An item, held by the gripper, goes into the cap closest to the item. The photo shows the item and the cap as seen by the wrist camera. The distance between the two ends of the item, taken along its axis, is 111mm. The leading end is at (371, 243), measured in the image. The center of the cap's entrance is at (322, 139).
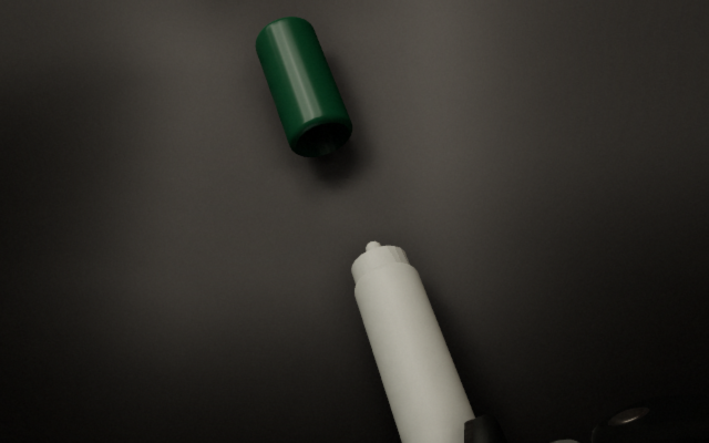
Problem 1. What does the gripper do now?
Tilt the item's rear end 12° to the far side, pivoting on its leading end. Shift the item 2.4 mm left. Then push it straight in.
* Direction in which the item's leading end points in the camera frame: [-0.26, -0.76, 0.60]
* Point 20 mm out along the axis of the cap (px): (344, 198)
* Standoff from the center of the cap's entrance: 35.3 mm
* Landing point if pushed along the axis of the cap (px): (330, 136)
